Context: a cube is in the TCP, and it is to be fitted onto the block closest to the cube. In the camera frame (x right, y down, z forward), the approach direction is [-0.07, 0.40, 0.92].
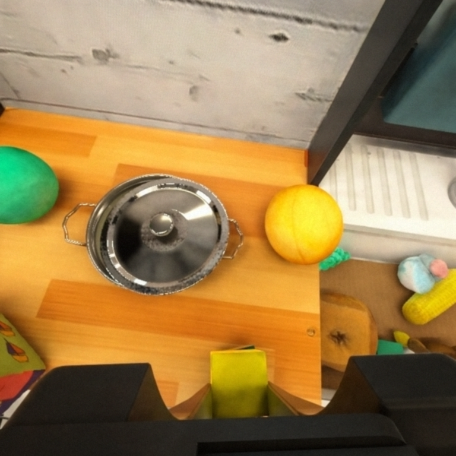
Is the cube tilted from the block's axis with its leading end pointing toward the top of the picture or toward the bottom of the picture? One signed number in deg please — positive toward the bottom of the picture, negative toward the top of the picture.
-0.5

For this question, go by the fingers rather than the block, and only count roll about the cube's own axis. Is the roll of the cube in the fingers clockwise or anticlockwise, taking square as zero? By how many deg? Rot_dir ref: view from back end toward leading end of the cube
0.4 deg anticlockwise

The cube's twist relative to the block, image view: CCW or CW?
CW

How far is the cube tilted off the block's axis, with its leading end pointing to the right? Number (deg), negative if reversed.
-0.7

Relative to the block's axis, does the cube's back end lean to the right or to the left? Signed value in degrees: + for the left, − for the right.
-0.7

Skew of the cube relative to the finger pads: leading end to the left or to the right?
left
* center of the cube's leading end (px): [234, 376]
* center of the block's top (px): [238, 374]
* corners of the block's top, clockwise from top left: [212, 354], [254, 345], [265, 395], [220, 406]
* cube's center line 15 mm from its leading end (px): [237, 380]
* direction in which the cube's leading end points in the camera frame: [-0.08, 0.39, 0.92]
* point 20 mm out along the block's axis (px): [241, 378]
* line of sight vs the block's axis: 8.5 deg

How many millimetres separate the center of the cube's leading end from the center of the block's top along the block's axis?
Hard to tell from nearly end-on: about 0 to 13 mm. A side view would help.
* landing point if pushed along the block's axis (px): [233, 375]
